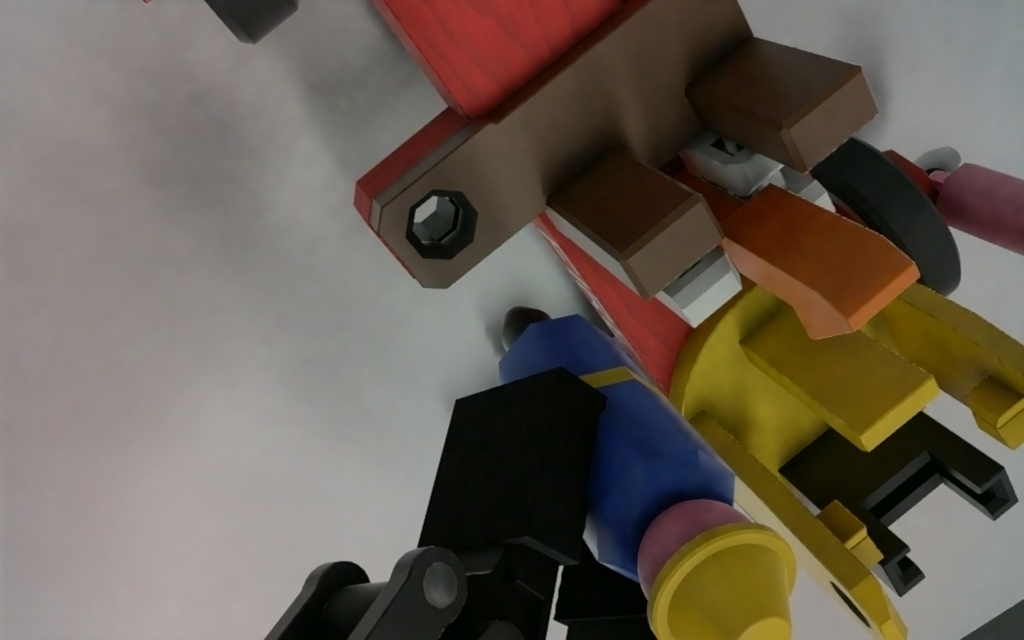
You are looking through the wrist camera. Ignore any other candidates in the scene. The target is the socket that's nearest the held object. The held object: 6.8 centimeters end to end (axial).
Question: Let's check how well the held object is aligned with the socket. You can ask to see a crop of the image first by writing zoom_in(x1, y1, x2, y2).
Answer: zoom_in(320, 100, 620, 400)
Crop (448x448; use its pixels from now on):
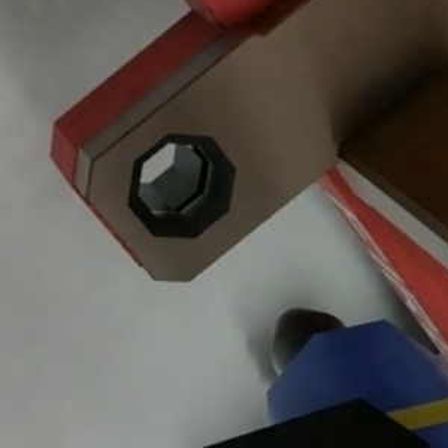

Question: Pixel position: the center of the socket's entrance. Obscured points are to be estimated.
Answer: [181, 187]

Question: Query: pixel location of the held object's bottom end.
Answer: [294, 327]

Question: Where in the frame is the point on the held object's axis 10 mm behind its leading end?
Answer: [329, 373]

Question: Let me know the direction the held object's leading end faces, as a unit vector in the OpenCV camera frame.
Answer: [-0.32, -0.43, 0.85]

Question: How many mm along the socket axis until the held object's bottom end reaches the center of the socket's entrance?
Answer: 24 mm

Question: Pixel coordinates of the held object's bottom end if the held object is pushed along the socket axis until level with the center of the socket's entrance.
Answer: [221, 243]

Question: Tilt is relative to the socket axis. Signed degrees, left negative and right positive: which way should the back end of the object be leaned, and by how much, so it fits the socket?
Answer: +2°

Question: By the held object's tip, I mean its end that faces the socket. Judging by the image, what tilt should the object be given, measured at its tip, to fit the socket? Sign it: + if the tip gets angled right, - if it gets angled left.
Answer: -2°

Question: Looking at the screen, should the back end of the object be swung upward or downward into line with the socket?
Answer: upward

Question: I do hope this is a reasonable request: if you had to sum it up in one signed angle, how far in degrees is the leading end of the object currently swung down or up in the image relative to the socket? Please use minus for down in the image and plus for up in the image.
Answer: +2°

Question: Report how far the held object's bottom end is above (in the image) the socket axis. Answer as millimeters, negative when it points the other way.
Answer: -7

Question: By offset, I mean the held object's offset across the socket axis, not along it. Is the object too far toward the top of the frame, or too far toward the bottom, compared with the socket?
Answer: Too far toward the bottom

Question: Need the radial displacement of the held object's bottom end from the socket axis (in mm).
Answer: 9
